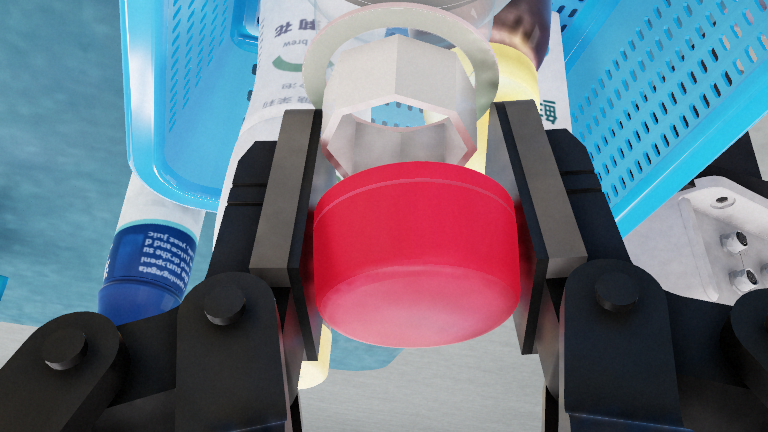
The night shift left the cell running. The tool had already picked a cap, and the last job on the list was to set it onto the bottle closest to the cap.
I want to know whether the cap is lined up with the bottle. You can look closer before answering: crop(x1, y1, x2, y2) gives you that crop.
crop(250, 62, 620, 432)
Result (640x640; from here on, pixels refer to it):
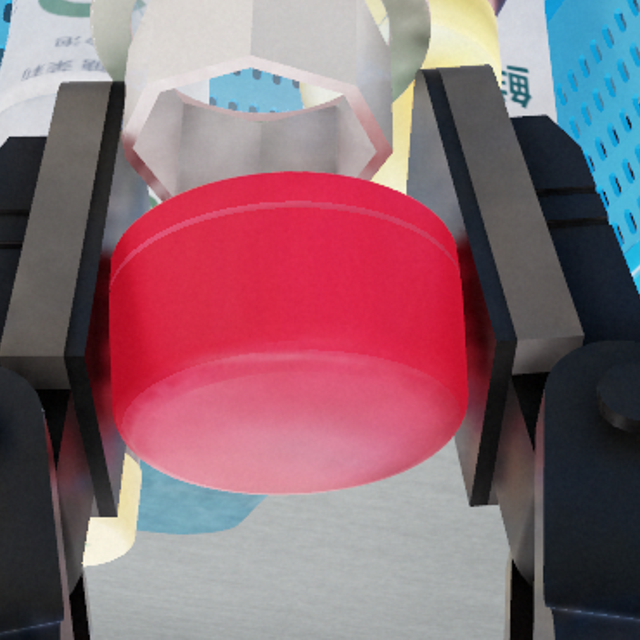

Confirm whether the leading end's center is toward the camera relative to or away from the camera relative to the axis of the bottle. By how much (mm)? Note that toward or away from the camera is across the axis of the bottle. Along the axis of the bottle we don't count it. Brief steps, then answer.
Leading end at (283, 271), bottle at (253, 149)
Gap along the axis ≈ 11.1 mm
Pushed straight on, it lands at (286, 172)
Its miss has a component of 21.1 px away from the camera
Scale that way ≈ 6.59 px/mm
Offset = 21.1 / 6.59 = 3.2 mm
Final answer: Away, 3.2 mm

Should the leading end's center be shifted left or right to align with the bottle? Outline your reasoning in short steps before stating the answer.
Leading end at (283, 271), bottle at (253, 149)
Gap along the axis ≈ 11.1 mm
Pushed straight on, it lands at (286, 172)
Its miss has a component of 34.0 px right
Scale that way ≈ 10.8 px/mm
Offset = 34.0 / 10.8 = 3.1 mm
Final answer: Left

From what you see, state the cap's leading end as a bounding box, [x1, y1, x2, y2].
[110, 169, 457, 352]

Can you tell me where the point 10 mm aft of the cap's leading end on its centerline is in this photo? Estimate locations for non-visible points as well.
(287, 372)

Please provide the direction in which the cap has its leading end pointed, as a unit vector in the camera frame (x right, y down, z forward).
[-0.02, -0.85, 0.53]

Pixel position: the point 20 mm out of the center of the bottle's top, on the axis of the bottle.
(243, 340)

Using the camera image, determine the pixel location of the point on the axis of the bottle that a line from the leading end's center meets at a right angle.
(248, 250)
